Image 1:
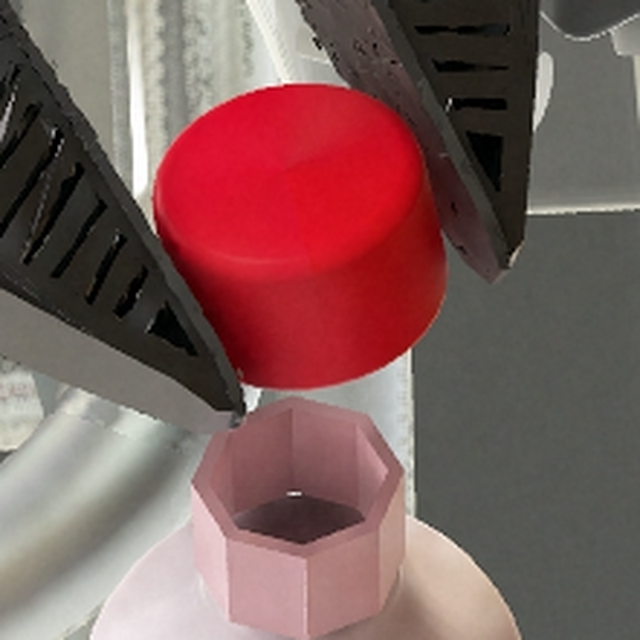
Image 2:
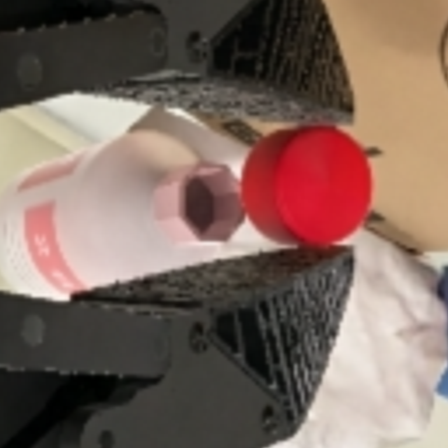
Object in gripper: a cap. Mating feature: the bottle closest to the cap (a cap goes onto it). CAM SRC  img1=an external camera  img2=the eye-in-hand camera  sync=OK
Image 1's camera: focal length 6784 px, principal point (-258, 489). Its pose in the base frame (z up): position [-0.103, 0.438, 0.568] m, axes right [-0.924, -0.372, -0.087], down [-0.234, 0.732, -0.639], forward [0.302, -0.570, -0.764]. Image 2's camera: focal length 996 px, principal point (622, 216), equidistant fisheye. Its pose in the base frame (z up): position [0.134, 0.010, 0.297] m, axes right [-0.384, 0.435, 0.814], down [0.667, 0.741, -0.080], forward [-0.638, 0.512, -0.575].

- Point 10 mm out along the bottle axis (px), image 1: (296, 402)
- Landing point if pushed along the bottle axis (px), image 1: (318, 491)
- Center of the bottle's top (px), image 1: (299, 475)

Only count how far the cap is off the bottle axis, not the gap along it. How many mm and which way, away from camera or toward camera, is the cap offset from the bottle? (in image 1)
1.9 mm toward the camera.
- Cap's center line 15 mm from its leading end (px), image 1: (285, 175)
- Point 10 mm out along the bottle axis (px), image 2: (237, 197)
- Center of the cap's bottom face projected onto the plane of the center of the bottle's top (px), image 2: (222, 199)
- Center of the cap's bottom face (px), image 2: (288, 187)
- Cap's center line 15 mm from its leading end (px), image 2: (326, 185)

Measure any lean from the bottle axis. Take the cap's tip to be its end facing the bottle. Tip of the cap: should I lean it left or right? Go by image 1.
Left.

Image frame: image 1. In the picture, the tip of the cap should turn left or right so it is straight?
left
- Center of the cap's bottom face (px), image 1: (311, 297)
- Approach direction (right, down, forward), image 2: [-0.81, 0.08, 0.57]

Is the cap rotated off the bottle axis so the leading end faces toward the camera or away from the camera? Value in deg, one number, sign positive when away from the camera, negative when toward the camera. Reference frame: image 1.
-3
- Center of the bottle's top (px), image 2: (213, 201)

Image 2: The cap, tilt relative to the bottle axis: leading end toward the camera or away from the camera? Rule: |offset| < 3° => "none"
Away

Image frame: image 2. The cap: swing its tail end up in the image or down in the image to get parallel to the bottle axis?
Up

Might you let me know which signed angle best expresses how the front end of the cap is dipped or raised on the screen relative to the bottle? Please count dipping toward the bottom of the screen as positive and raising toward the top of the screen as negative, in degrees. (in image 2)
-4°
